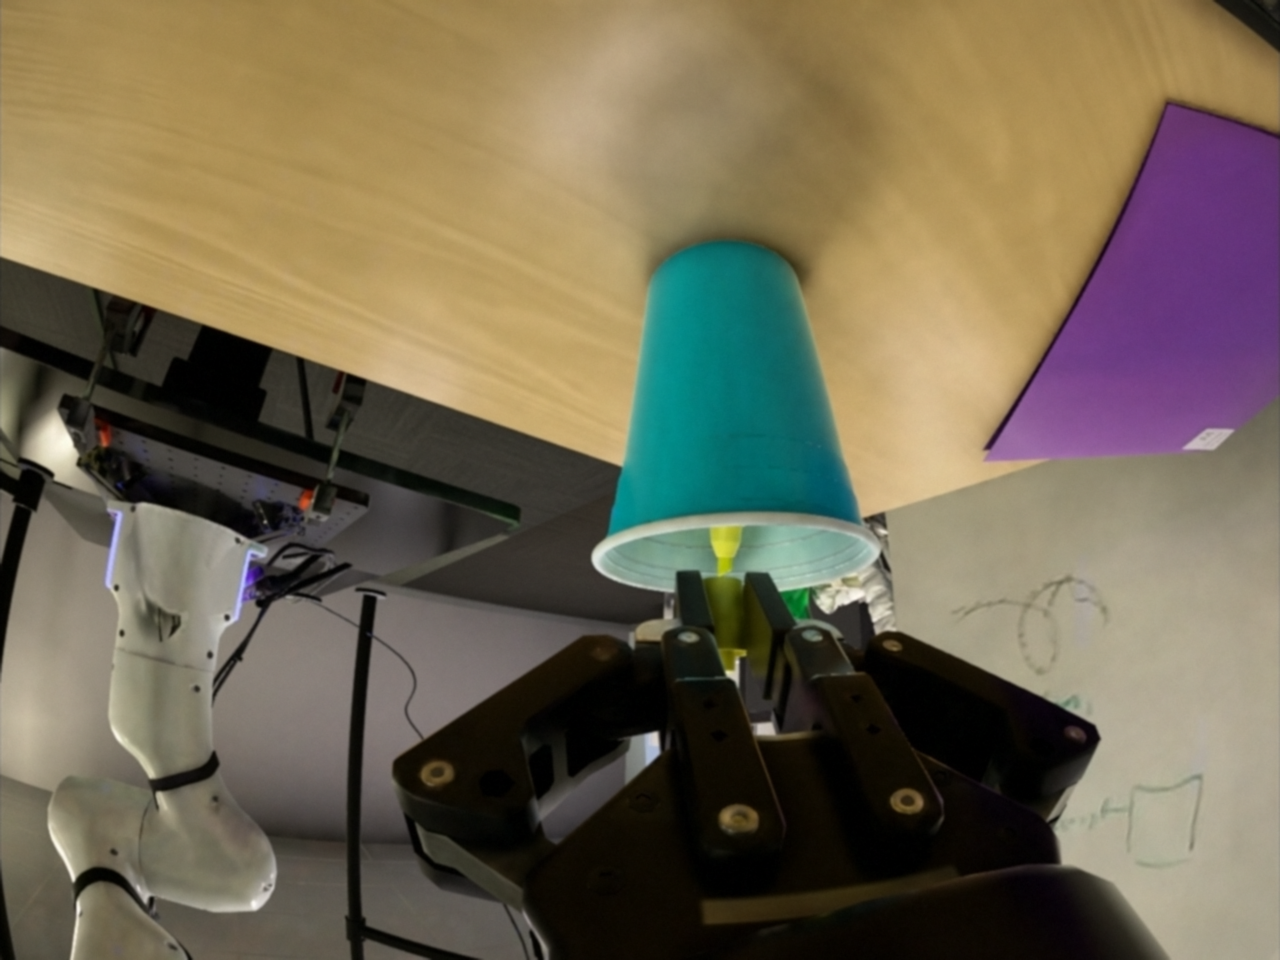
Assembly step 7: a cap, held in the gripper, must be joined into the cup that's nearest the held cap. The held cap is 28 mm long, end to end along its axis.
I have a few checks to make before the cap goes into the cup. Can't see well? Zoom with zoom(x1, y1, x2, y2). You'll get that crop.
zoom(450, 200, 1000, 750)
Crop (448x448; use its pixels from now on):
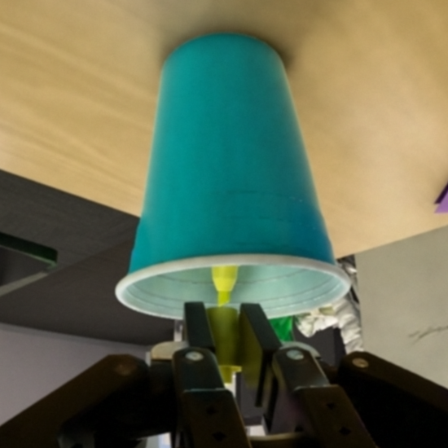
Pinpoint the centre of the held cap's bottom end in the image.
(218, 311)
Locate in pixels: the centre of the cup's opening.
(233, 299)
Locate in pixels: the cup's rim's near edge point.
(235, 265)
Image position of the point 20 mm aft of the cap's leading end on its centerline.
(220, 363)
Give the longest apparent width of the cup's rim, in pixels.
222 px
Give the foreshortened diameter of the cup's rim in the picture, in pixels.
54 px
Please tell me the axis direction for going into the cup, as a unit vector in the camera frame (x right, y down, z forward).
[0.02, -0.93, 0.38]
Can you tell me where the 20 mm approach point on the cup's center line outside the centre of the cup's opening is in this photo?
(234, 348)
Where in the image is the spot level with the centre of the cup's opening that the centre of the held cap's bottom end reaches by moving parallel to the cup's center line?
(218, 292)
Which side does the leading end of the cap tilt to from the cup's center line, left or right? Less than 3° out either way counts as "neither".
neither
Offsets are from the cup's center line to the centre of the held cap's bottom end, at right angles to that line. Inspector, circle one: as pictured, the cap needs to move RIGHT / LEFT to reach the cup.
Right
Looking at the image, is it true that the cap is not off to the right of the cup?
Yes
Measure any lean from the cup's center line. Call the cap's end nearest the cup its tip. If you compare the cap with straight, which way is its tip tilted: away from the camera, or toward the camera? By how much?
Away from the camera, 3 degrees
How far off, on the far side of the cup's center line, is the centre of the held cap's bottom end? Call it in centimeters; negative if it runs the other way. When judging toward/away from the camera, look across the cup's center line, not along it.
-1.17
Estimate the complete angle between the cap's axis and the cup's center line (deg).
3°
